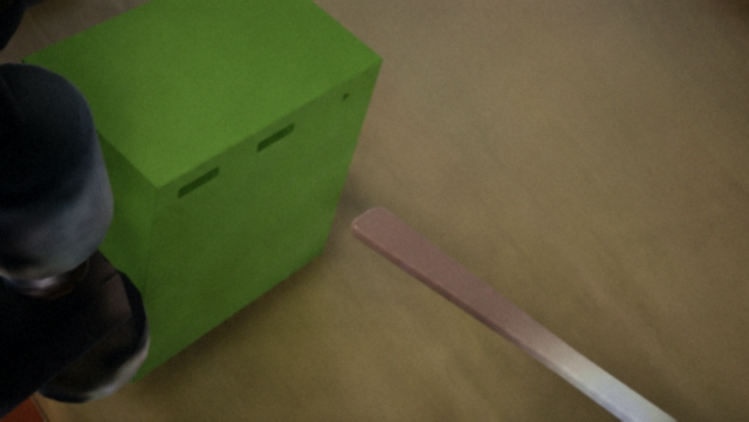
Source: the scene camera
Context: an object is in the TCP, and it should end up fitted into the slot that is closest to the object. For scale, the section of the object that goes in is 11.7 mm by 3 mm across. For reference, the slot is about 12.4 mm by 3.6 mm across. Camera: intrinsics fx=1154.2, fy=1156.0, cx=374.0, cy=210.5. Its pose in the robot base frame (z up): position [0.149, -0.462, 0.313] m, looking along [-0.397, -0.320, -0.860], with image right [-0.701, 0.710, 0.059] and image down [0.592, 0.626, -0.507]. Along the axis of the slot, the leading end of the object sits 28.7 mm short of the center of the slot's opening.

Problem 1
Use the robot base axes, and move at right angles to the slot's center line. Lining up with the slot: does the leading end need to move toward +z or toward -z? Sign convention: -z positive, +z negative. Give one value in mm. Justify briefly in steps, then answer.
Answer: Move toward the bottom of the picture ≈ -0.5 mm, along [0.91, 0.00, -0.41]
Move further from the camera ≈ -3.3 mm, along [-0.41, 0.00, -0.91]
z: -0.5 × -0.41 + -3.3 × -0.91 = 3.2 mm
Final answer: -3.2
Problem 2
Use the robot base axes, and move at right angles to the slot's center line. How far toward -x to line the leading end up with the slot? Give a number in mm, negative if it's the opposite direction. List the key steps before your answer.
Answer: Move toward the bottom of the picture ≈ -0.5 mm, along [0.91, 0.00, -0.41]
Move further from the camera ≈ -3.3 mm, along [-0.41, 0.00, -0.91]
x: -0.5 × 0.91 + -3.3 × -0.41 = 0.9 mm
Final answer: -0.9
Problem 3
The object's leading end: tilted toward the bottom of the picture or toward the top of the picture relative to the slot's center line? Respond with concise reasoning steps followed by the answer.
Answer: Leading end at (362, 217)
50 mm back along its center line: (533, 338)
If it were straight, that would be at (521, 359)
The difference has a component of 22.9 px toward the top of the picture
At about 4.55 px/mm, that's 22.9 / 4.55 = 5.0 mm
Its back end leans asin(5.0 / 50) = 6° that way, so its leading end points toward the bottom of the picture
Final answer: Down
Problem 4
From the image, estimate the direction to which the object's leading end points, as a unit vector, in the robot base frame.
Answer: [0.06, -0.99, -0.11]
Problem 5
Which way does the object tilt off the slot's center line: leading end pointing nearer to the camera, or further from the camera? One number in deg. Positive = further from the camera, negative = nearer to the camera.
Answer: +5
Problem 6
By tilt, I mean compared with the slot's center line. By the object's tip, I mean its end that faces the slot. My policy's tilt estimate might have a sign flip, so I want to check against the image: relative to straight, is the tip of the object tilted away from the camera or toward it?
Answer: The tip is tilted away from the camera.
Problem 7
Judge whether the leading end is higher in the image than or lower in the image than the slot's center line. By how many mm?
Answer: 0.5 mm lower
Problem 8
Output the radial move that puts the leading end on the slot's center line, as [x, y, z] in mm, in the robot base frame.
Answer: [0.9, 0.0, 3.3]
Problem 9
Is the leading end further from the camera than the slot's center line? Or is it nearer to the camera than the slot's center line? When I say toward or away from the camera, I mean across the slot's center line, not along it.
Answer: Further
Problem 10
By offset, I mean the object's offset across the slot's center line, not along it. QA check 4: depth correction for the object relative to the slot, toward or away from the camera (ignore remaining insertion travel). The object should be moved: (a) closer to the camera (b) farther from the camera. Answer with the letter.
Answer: a
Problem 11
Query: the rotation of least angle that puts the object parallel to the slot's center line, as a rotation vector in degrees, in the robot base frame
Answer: [-6, 0, -3]
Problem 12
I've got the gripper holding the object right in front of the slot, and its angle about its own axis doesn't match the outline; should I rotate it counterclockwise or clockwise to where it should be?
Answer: Rotate it 5° counterclockwise.
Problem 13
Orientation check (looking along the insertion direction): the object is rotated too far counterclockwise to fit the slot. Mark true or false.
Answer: False
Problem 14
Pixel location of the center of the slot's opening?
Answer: (275, 137)
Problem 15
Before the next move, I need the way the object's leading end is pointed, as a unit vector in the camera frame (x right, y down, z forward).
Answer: [-0.75, -0.53, 0.39]
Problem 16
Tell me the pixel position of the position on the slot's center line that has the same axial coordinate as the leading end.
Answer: (360, 212)
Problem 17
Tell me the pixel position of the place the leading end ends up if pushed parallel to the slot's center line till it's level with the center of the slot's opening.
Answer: (278, 142)
